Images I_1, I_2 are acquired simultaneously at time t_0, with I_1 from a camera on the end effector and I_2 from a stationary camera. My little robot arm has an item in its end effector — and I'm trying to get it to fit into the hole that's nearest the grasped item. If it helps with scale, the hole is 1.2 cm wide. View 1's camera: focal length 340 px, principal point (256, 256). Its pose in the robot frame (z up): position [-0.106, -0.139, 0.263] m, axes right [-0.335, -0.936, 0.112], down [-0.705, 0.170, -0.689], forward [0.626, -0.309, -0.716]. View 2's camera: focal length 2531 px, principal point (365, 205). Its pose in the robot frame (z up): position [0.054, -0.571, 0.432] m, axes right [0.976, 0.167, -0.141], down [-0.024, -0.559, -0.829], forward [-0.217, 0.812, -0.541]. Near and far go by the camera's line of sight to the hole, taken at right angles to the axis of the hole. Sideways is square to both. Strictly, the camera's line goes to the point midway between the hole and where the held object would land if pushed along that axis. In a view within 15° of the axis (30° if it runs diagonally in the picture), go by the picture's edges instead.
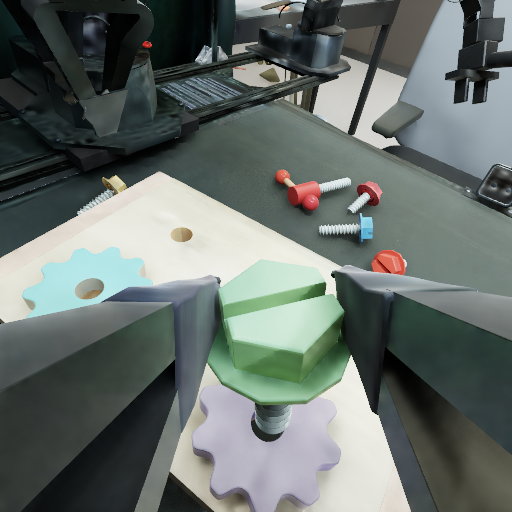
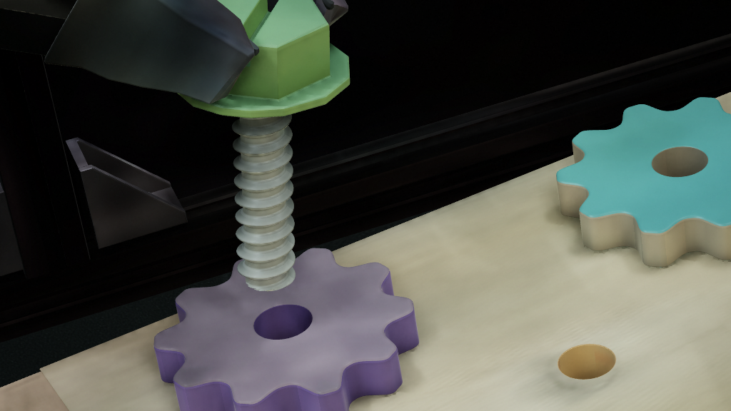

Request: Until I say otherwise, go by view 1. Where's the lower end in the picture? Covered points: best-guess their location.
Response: (271, 417)

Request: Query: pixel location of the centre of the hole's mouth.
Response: (267, 422)

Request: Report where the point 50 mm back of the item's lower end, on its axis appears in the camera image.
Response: (275, 322)

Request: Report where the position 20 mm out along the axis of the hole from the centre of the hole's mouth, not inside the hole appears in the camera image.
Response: (276, 401)

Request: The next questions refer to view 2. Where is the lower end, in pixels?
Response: (269, 278)

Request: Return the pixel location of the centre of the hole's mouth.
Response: (282, 321)

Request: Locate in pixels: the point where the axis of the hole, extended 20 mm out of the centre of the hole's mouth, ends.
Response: (266, 240)

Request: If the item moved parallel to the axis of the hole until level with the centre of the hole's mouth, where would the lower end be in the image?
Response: (277, 318)

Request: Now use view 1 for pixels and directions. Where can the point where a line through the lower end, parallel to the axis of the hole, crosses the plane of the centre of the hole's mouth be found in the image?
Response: (267, 427)

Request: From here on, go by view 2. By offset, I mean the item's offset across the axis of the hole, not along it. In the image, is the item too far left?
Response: Yes

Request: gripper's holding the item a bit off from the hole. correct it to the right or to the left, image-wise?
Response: to the right

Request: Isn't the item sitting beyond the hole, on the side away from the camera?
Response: Yes

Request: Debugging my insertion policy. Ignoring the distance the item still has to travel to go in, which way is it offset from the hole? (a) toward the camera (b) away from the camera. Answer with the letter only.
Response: b

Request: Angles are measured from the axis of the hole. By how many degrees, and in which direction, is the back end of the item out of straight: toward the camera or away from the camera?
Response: 2°, away from the camera

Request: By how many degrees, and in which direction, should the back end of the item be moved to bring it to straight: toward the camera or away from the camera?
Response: 2°, toward the camera
